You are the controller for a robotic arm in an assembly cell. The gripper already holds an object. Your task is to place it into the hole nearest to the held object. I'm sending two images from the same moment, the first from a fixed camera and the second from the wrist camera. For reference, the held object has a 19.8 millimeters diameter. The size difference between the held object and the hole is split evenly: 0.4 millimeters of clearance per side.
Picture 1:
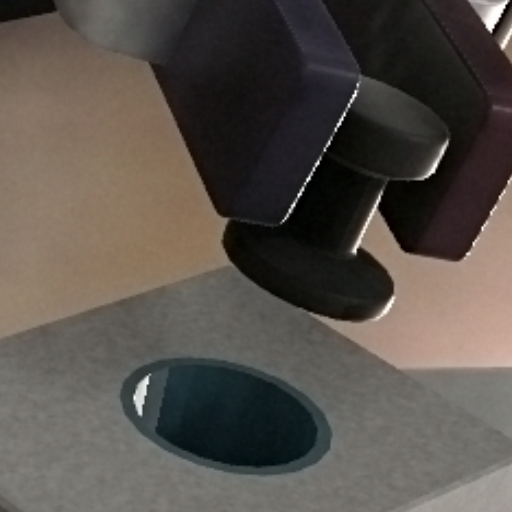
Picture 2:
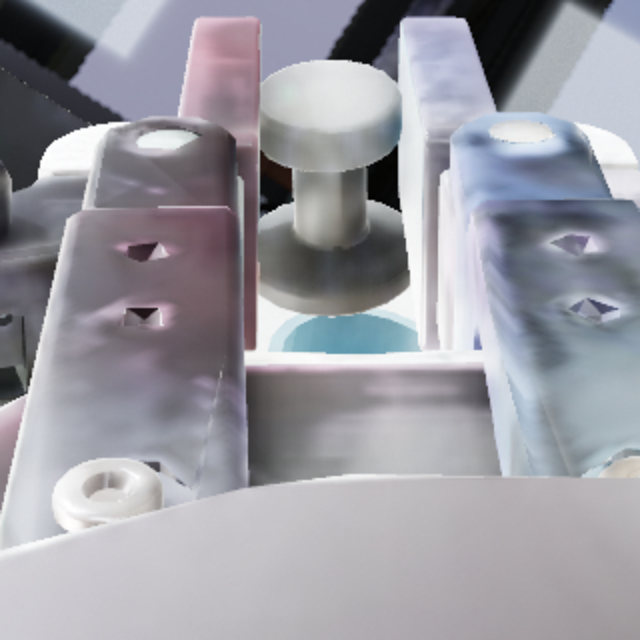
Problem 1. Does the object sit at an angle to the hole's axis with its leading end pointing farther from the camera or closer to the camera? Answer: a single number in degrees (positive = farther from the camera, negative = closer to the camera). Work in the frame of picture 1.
-6

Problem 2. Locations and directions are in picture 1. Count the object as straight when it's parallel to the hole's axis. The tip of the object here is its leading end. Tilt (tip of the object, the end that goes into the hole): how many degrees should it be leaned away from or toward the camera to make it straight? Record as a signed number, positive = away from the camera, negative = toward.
6°

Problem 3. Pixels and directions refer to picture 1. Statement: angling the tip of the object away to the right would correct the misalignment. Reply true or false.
true

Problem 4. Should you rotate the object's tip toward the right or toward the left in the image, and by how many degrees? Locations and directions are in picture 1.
Toward the right, 10°

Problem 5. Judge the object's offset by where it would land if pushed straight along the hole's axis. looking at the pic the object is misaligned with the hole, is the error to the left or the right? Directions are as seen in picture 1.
to the right

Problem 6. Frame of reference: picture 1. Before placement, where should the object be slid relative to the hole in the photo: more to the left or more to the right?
It should be slid more to the left.

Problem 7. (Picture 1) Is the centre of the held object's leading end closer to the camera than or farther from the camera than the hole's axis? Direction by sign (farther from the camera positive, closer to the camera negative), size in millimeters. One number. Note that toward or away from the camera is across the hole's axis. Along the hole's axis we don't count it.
6

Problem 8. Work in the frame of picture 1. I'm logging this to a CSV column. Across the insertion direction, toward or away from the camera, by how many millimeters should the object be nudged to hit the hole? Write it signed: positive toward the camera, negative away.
6

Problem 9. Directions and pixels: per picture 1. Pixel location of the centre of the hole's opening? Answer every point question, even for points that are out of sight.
(225, 414)

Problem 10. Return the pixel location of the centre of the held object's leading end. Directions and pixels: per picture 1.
(302, 276)

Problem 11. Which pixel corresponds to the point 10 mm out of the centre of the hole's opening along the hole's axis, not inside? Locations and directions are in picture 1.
(244, 337)

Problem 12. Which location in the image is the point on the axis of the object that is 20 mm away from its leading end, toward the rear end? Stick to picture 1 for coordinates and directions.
(375, 119)

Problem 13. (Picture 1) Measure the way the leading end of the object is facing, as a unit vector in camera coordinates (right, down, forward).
[-0.33, 0.87, 0.36]

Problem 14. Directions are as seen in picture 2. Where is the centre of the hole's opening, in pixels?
(367, 367)

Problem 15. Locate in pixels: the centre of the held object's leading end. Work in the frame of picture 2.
(332, 265)

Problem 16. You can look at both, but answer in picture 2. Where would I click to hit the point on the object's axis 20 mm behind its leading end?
(327, 109)

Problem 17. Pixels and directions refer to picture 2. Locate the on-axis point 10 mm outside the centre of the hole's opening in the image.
(383, 297)

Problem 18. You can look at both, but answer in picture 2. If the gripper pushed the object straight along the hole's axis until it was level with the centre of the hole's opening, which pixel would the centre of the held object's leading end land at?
(308, 378)

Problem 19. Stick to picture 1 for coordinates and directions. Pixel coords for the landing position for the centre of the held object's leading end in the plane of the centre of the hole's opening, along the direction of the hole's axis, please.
(272, 397)

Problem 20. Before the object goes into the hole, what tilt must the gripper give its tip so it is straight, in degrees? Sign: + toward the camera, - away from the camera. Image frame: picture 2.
+2°

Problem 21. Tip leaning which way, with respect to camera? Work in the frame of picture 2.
Away from the camera.

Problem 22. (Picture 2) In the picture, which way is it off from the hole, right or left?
left
